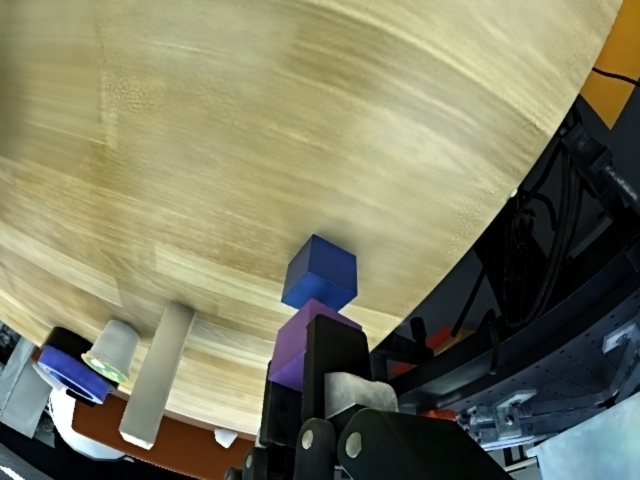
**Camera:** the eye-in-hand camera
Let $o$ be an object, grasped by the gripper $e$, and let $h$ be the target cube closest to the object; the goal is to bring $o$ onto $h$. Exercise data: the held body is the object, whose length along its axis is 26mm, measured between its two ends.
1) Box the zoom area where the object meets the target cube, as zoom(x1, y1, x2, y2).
zoom(240, 250, 380, 390)
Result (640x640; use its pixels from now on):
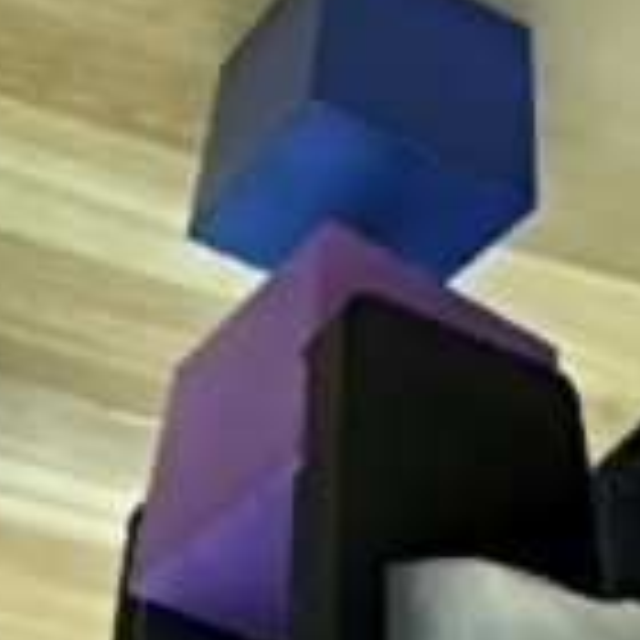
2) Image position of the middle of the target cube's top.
(357, 226)
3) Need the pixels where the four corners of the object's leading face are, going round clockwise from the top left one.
(172, 366), (329, 214), (561, 345), (390, 475)
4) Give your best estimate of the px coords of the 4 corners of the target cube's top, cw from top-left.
(311, 98), (542, 208), (394, 330), (181, 240)
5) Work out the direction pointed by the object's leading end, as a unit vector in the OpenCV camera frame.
[0.06, -0.52, 0.85]
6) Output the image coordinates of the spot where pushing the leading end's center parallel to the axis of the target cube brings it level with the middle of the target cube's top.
(373, 232)
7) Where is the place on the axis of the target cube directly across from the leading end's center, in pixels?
(345, 353)
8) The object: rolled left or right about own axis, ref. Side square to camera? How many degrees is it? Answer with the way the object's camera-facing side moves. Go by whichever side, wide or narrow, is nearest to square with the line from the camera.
32.8° right
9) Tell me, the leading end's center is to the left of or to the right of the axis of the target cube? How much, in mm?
2 mm right
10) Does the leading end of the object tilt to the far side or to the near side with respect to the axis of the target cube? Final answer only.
far side
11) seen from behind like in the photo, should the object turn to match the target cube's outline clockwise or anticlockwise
anticlockwise
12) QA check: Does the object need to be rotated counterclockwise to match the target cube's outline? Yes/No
Yes
